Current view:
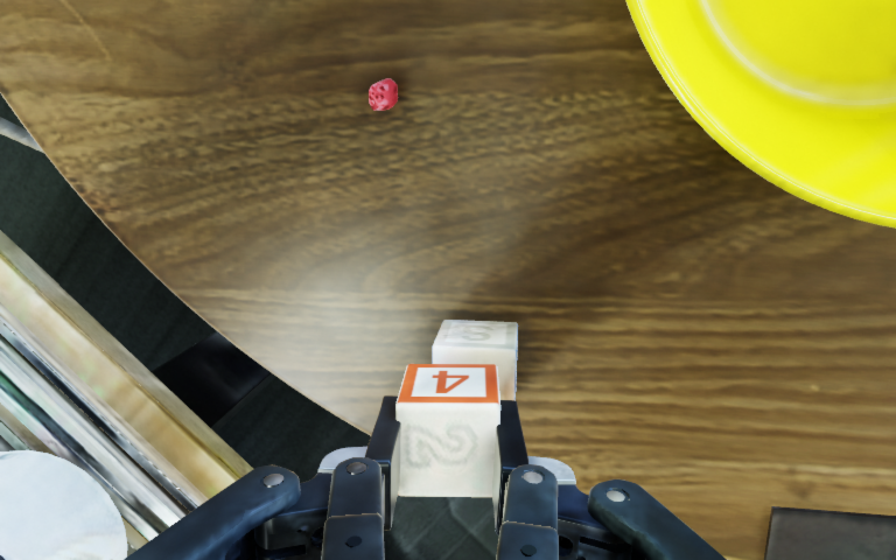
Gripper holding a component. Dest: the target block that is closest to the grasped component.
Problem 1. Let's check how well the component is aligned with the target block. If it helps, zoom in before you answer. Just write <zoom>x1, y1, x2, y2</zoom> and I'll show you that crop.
<zoom>270, 250, 520, 500</zoom>
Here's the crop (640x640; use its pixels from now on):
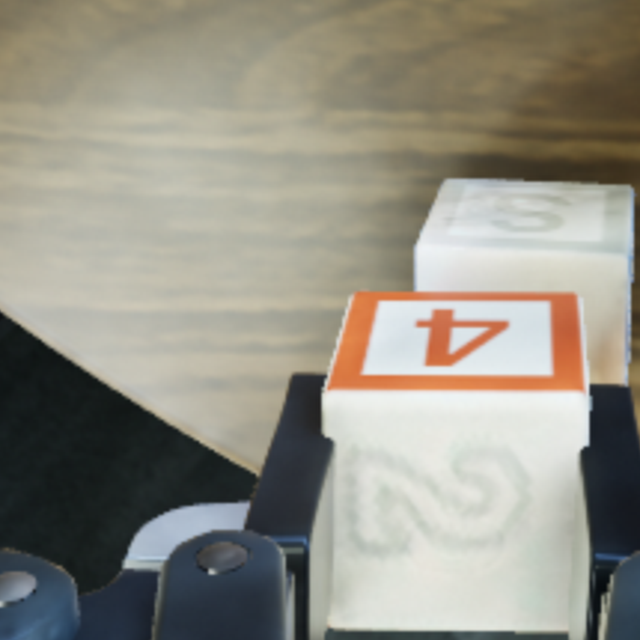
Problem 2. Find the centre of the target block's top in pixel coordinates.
(519, 352)
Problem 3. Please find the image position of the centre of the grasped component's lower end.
(464, 397)
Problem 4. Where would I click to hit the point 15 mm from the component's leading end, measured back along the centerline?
(460, 452)
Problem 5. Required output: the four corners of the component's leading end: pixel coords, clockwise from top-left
(350, 285), (581, 290), (575, 506), (352, 500)
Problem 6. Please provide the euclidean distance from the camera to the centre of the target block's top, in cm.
21.1 cm
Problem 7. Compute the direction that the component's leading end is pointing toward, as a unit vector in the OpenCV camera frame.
[0.04, -0.24, 0.97]
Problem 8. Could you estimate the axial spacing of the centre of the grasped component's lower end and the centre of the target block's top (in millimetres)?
6.3
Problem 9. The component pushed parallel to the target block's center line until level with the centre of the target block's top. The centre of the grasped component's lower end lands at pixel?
(470, 377)
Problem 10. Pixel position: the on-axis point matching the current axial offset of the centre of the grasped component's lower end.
(515, 371)
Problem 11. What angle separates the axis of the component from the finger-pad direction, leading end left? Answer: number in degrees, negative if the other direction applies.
-0.3
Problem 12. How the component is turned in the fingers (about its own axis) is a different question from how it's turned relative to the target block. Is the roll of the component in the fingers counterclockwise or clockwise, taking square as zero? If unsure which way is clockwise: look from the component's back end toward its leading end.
Counterclockwise
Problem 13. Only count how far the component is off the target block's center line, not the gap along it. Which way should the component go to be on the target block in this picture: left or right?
right
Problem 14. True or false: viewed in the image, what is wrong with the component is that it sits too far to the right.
False
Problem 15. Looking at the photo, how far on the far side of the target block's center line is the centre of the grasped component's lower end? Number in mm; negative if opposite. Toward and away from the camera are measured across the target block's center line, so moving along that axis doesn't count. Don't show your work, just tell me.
5.4
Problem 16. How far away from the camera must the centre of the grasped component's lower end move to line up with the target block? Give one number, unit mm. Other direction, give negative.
-5.4
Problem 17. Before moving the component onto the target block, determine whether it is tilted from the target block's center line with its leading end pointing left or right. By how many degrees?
5.1 degrees left
